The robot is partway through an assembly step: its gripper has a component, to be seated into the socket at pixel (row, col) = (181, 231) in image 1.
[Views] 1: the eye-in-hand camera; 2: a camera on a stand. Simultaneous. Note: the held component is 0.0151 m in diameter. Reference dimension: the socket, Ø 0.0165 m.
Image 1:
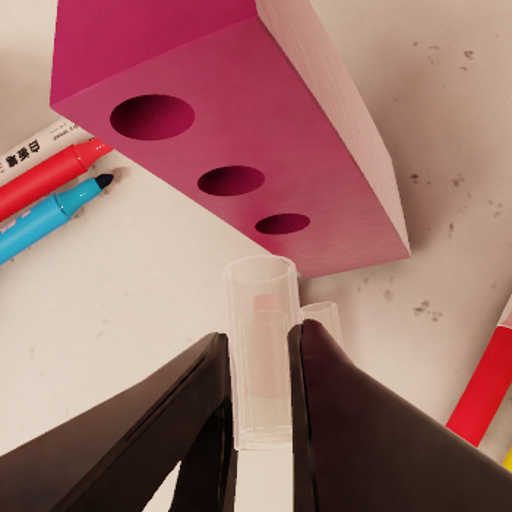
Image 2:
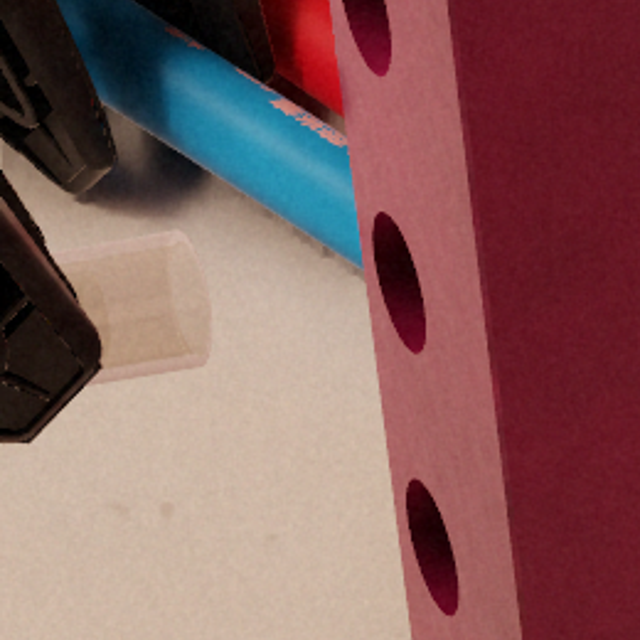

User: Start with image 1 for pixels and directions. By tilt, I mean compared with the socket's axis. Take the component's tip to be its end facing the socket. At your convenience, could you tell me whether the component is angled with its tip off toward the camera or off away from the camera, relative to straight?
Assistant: Away
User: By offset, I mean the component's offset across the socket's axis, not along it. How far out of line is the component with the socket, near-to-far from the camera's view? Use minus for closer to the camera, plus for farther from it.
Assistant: -11.4 mm
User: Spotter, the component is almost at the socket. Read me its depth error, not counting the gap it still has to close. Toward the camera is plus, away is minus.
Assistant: +11.4 mm
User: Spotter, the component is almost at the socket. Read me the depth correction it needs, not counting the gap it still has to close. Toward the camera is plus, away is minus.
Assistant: -11.4 mm
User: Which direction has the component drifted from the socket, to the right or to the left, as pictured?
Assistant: It has drifted to the right.
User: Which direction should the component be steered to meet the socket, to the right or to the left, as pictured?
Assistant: It should be steered to the left.
